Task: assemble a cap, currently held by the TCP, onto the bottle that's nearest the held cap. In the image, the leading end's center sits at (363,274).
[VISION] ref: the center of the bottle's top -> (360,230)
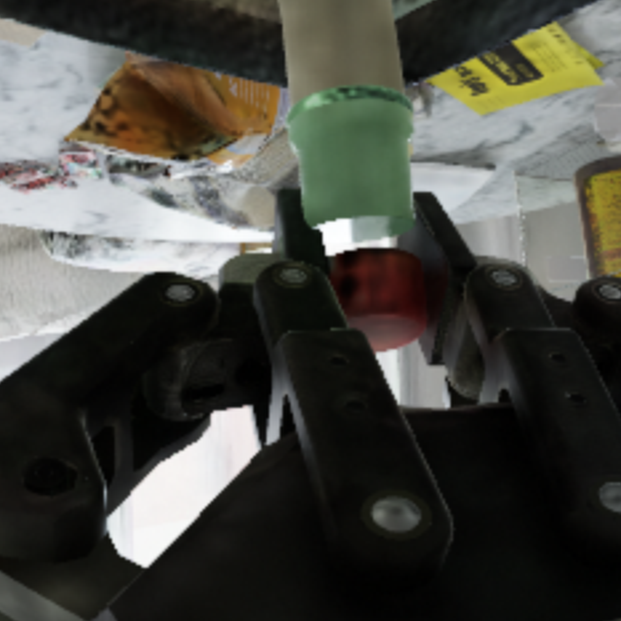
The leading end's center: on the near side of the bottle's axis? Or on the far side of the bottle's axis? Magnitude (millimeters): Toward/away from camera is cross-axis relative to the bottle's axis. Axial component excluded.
Unclear from this view: somewhere between 1.0 mm to the near side and 10.0 mm to the far side. A closer look or another angle would help.
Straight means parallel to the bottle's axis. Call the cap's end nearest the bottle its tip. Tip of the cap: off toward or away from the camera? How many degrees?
Away, 16°
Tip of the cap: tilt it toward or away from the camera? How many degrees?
Toward, 16°
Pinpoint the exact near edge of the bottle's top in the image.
(359,217)
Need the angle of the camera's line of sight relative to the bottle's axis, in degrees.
77
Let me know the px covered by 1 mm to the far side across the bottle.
1.2
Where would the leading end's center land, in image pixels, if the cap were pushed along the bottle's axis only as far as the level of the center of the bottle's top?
(360,237)
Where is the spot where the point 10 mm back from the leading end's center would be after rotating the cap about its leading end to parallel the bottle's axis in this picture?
(366,323)
